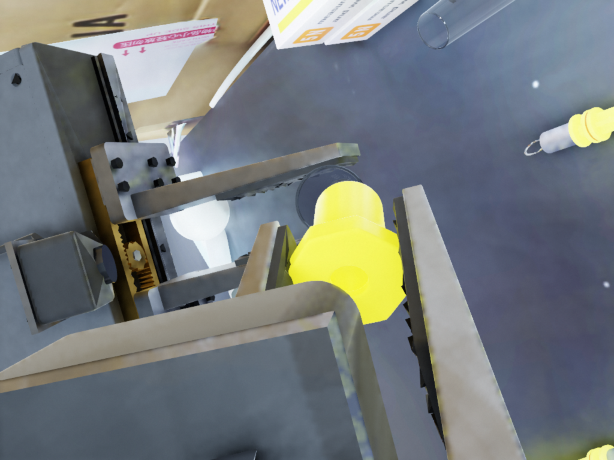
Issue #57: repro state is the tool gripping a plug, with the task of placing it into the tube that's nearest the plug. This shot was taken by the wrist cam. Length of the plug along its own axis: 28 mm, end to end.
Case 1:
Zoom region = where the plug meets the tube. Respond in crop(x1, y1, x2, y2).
crop(260, 100, 460, 300)
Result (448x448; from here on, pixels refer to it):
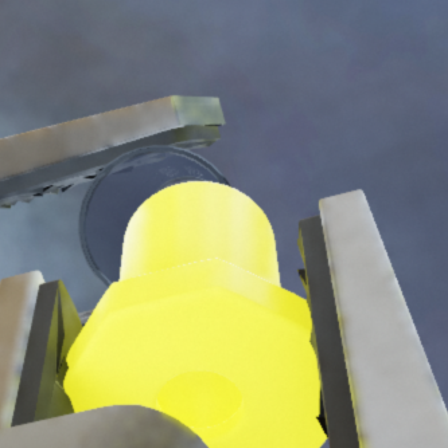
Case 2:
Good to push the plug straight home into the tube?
Not yet. Tilt the plug's tail end 28° up in the image, pivoting on its leading end. Shift the plug 5 mm left and 2 mm up in the image. Then push it straight in.
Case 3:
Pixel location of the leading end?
(198, 246)
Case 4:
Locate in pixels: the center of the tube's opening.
(159, 227)
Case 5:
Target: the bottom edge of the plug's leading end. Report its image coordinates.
(198, 309)
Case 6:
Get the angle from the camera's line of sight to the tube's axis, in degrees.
3
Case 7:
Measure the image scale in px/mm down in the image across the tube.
8.6
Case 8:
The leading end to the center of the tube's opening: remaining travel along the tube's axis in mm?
Hard to tell from nearly end-on: about 9 to 25 mm. A look from the side would help.
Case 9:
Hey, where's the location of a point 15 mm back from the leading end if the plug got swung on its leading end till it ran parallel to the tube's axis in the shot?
(196, 251)
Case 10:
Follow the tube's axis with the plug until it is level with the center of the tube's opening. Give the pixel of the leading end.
(200, 243)
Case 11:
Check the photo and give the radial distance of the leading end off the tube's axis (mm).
5
